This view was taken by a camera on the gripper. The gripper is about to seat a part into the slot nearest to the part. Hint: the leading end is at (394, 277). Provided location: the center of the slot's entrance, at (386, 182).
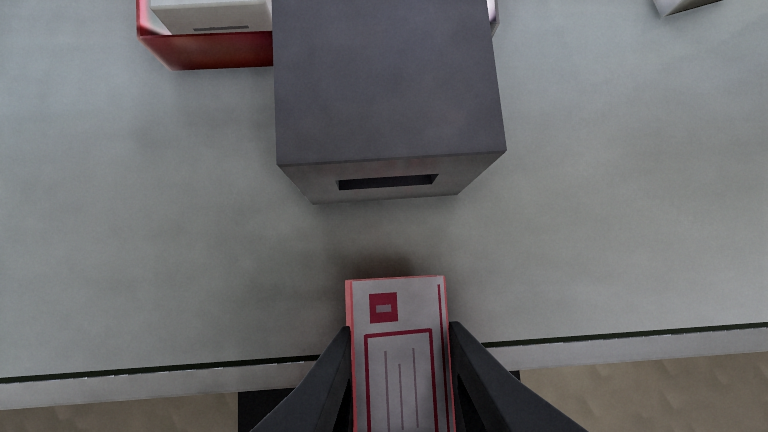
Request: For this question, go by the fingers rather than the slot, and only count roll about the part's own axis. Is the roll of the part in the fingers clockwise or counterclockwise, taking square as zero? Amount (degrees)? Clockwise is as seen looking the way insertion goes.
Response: Clockwise, 15 degrees
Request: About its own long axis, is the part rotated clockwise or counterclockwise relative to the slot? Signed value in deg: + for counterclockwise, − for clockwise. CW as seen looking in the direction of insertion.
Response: -11
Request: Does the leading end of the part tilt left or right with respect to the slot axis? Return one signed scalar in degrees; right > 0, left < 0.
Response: +2
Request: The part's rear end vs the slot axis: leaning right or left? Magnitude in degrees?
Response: Left, 2 degrees
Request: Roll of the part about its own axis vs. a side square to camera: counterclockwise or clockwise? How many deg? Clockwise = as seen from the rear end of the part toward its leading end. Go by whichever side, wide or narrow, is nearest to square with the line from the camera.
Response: Clockwise, 15 degrees
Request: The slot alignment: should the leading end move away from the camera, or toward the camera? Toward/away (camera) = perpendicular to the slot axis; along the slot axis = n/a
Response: Toward
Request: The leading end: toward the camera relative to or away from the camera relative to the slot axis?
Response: Away
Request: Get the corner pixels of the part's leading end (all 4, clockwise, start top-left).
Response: (344, 280), (431, 275), (445, 275), (349, 281)
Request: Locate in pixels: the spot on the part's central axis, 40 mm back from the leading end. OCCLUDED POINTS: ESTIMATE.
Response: (400, 411)
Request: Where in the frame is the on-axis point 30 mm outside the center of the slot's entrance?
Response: (394, 278)
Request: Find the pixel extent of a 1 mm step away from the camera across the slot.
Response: 0.8
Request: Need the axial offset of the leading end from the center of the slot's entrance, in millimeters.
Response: 30 mm
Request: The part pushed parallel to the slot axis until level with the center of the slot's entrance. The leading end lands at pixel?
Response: (386, 187)
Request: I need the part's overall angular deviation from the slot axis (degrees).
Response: 2 degrees
